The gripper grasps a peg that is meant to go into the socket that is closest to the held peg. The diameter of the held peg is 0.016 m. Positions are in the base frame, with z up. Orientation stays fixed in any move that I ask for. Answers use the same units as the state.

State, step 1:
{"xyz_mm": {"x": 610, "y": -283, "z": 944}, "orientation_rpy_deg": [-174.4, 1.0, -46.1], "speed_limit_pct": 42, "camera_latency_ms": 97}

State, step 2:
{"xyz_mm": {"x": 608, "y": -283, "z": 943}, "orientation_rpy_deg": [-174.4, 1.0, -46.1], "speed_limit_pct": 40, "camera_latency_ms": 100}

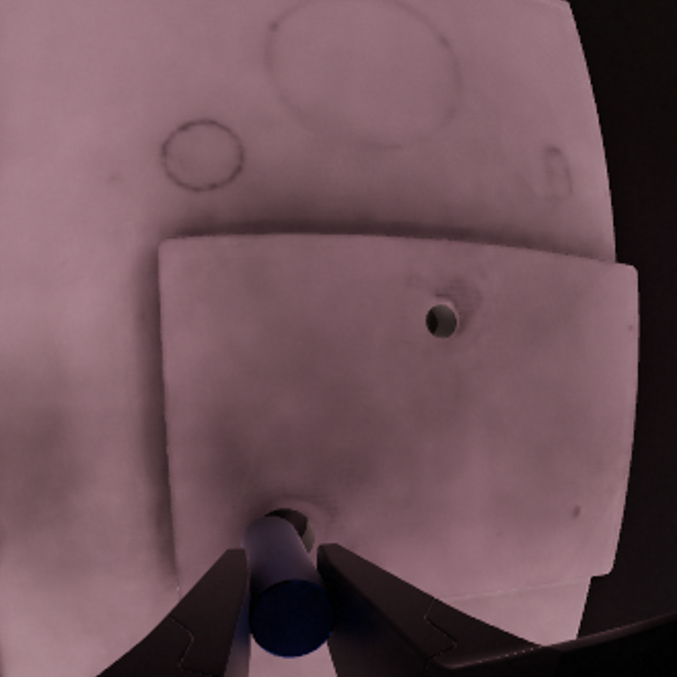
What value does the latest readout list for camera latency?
100 ms
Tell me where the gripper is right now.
{"x": 608, "y": -283, "z": 943}
